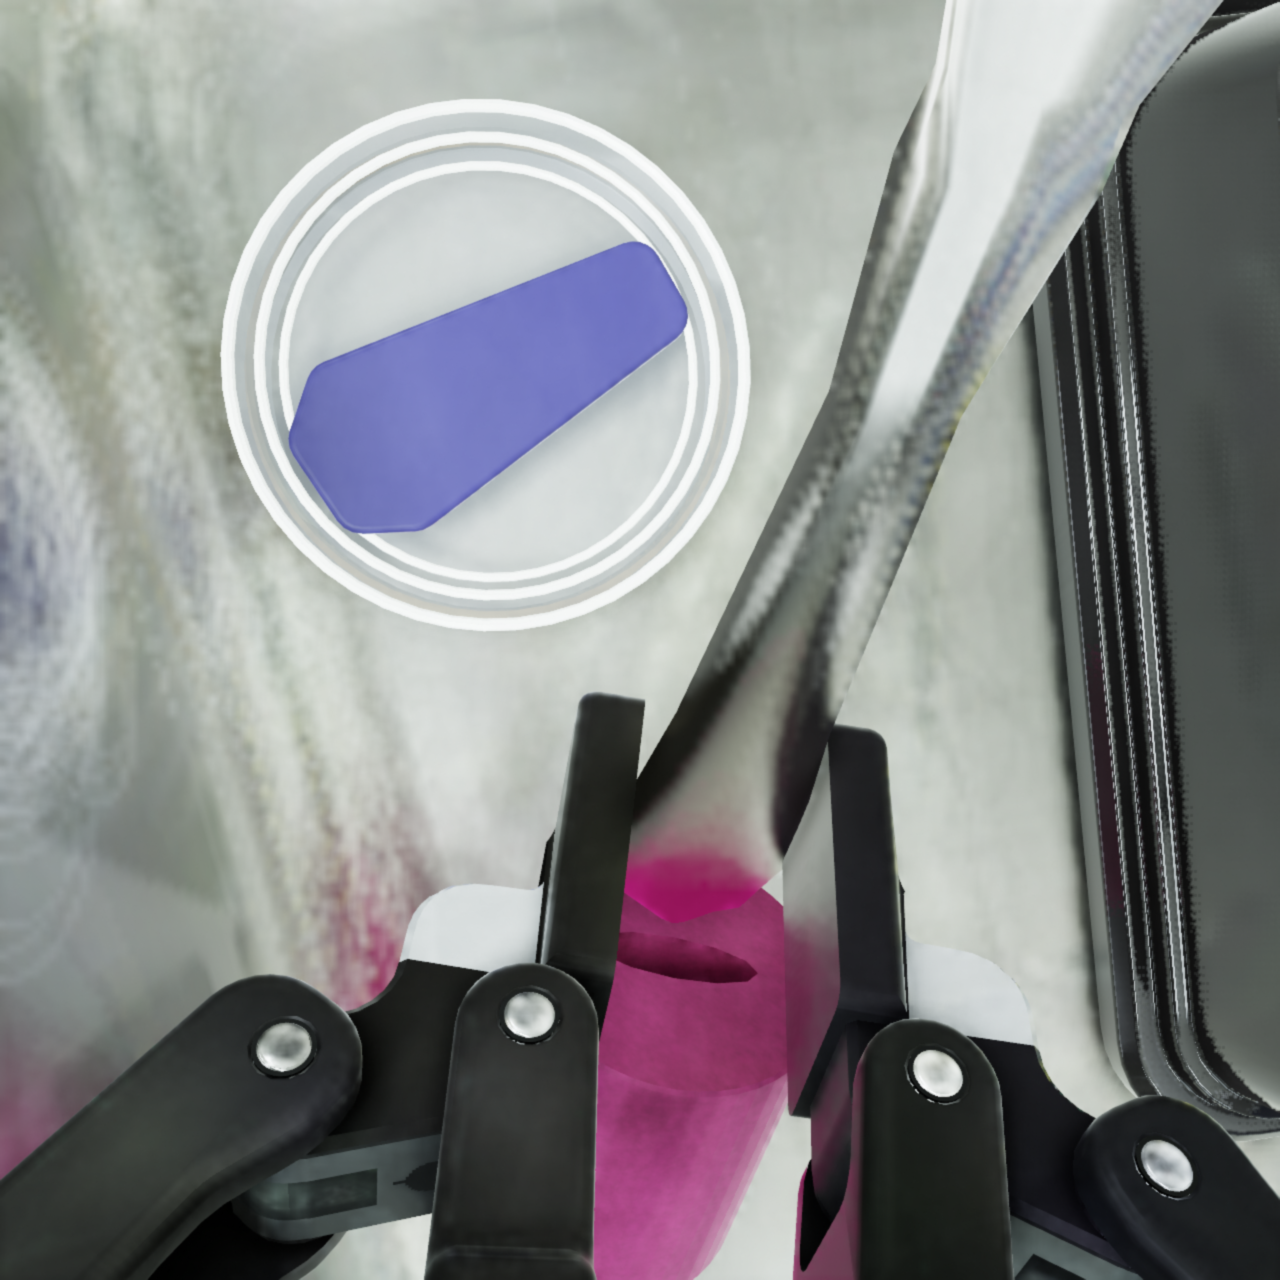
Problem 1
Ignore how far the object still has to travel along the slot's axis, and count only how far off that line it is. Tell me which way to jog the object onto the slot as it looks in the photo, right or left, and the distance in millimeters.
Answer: Right, 2.4 millimeters
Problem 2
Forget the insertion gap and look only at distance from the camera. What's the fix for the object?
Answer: Move it away from the camera.
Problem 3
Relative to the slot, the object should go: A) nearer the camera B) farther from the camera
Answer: B
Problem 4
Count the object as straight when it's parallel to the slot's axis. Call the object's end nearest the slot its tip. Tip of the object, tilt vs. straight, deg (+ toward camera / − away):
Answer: -21.1°
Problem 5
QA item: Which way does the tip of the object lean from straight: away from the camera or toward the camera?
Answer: The tip leans 21.1° away from the camera.
